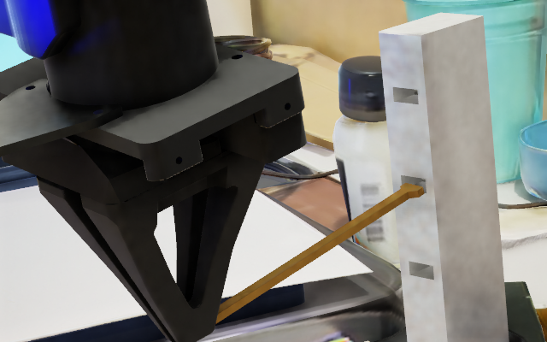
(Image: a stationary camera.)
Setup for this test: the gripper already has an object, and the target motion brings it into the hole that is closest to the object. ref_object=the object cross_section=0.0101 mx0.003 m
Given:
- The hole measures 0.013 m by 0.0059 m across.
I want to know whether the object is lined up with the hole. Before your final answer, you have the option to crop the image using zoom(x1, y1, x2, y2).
zoom(340, 110, 480, 250)
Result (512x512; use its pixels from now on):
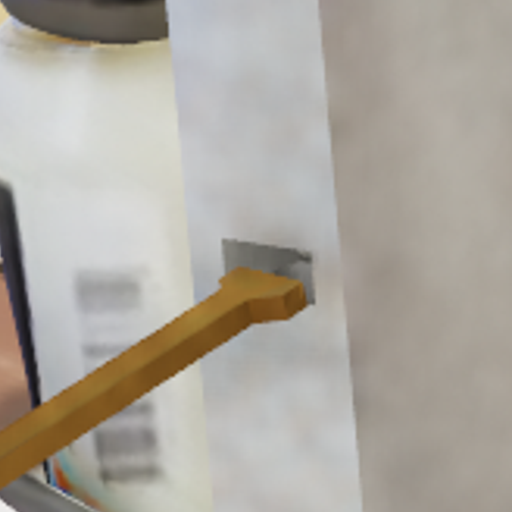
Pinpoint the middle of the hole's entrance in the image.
(268, 271)
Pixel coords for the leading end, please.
(273, 285)
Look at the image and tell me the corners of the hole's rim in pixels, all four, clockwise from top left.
(220, 237), (311, 251), (316, 305), (225, 290)
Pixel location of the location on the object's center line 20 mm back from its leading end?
(140, 372)
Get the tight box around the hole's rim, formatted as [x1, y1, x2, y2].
[220, 237, 316, 305]
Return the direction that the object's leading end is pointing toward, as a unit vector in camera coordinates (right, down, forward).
[0.74, -0.45, 0.51]
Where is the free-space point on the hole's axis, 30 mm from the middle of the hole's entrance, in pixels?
(75, 346)
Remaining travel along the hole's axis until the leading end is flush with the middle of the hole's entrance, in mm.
3.1 mm
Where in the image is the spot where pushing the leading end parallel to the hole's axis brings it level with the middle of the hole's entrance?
(293, 278)
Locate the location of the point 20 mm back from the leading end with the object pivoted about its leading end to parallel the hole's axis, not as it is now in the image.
(146, 336)
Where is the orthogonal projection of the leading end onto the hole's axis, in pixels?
(248, 278)
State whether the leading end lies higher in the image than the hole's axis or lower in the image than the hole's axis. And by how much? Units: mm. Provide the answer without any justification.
1.6 mm lower
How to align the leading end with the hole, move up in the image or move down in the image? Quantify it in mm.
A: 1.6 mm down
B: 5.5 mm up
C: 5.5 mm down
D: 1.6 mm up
D
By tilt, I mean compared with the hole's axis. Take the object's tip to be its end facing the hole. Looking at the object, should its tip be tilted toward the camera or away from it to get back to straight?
away
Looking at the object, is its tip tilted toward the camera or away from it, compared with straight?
toward
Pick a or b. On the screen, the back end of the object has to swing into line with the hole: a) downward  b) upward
b
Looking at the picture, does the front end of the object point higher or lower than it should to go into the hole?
higher
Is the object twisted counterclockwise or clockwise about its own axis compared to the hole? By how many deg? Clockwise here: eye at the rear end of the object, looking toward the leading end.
1 degree clockwise
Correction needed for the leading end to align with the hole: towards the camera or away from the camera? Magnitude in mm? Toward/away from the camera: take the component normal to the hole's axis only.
3.1 mm away
